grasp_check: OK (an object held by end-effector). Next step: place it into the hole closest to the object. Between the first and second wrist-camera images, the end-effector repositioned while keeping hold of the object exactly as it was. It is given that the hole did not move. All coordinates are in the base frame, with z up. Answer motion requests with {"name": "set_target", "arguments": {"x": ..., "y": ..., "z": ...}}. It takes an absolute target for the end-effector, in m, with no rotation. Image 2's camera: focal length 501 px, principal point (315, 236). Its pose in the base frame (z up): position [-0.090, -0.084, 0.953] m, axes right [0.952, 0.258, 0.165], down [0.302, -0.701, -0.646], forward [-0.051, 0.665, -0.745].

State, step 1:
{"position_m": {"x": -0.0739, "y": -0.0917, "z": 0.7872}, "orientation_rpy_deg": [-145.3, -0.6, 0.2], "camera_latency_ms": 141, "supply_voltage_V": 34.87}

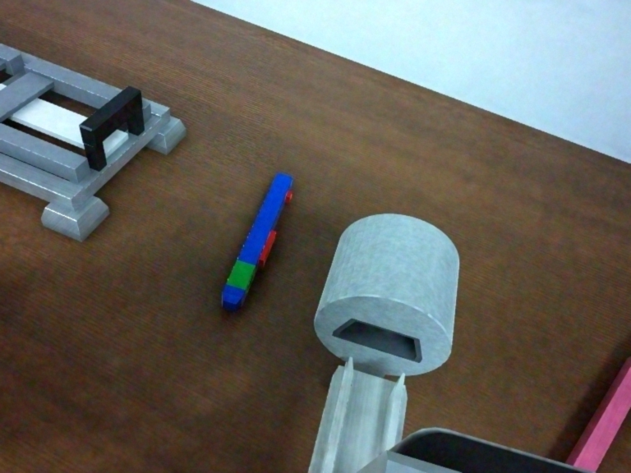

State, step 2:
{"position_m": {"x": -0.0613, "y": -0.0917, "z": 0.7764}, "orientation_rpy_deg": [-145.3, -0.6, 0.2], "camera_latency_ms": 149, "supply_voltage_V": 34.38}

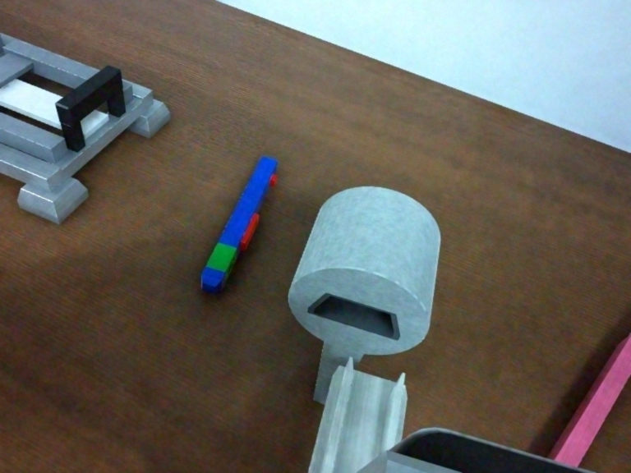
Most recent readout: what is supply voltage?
34.38 V
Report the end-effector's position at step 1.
{"x": -0.0739, "y": -0.0917, "z": 0.7872}
